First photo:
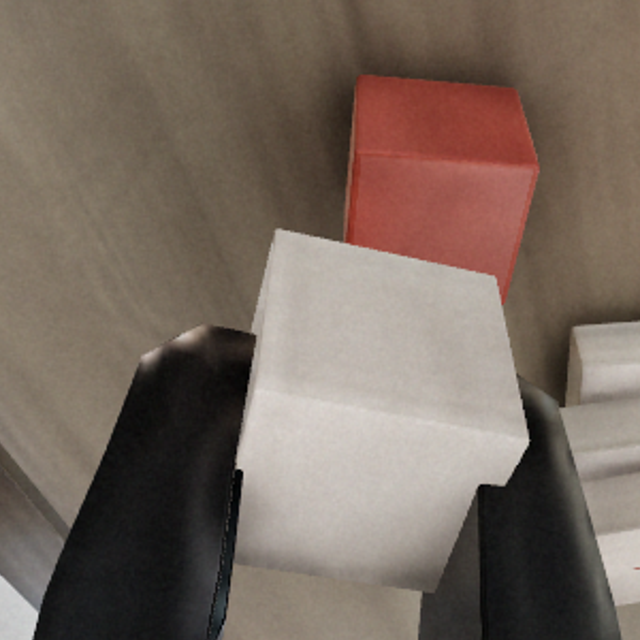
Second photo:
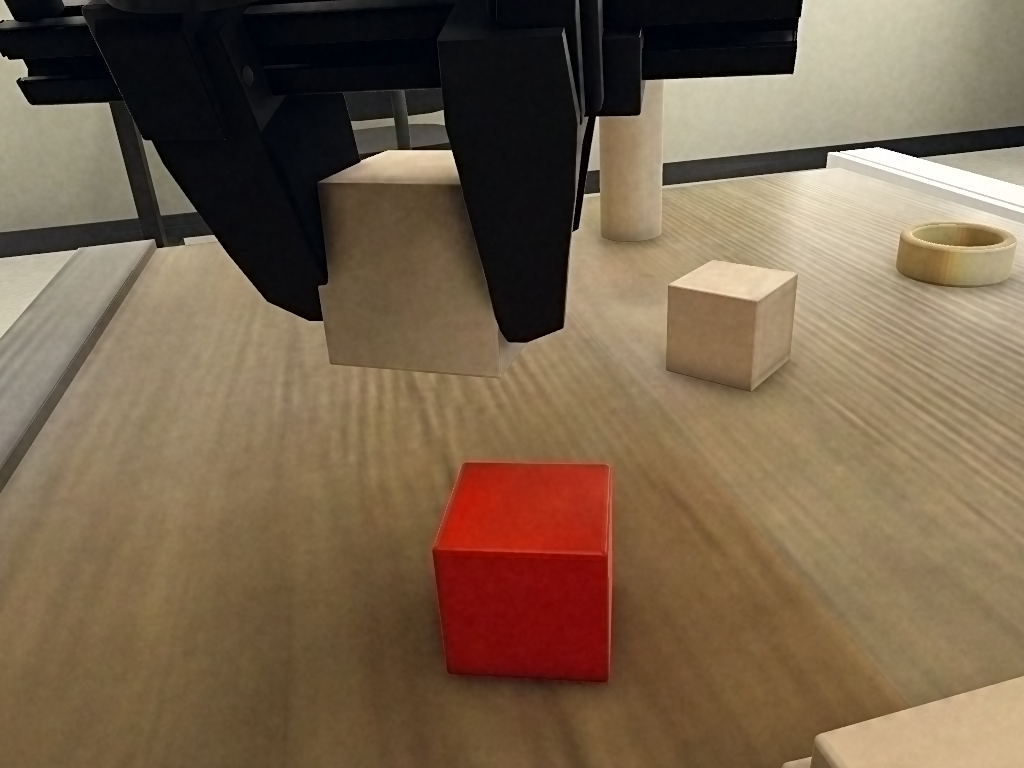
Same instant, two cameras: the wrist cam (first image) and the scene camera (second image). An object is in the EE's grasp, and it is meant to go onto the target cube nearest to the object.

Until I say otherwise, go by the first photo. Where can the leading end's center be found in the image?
[359, 335]
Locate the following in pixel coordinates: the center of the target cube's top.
[435, 235]
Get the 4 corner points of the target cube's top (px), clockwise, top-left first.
[353, 150], [542, 166], [505, 308], [340, 296]
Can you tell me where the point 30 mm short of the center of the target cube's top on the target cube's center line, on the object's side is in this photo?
[447, 360]
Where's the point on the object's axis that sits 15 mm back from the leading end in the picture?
[359, 416]
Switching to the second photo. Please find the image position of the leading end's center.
[446, 338]
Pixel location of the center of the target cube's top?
[527, 502]
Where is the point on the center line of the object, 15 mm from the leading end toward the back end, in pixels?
[438, 251]
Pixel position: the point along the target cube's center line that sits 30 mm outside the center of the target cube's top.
[517, 346]
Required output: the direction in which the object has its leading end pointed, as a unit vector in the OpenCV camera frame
[0.05, 0.91, 0.41]
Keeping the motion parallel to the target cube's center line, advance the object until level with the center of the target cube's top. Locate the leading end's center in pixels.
[461, 490]
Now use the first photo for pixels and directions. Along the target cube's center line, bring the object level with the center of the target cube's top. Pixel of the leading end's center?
[361, 212]
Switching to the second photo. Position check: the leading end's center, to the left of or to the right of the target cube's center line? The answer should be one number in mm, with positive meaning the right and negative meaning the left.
-11.6
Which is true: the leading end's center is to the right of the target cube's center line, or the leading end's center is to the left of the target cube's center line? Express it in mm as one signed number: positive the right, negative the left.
-11.6
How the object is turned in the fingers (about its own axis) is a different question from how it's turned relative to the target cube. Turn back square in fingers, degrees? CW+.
-5.6°
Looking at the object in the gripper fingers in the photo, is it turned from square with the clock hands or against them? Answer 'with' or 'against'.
with
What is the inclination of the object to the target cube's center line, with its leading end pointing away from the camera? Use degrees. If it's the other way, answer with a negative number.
-0.9
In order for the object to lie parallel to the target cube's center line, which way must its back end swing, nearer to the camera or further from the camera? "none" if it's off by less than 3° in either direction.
none
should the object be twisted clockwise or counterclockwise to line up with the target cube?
counterclockwise
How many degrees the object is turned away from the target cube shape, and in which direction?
9.9° clockwise
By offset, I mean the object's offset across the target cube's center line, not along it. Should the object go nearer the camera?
Yes
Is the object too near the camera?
No
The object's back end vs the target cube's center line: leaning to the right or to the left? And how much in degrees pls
0.7° right
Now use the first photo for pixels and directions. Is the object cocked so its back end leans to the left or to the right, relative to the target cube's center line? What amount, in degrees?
0.7° right
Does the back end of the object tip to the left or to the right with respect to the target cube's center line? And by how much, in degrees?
0.7° right
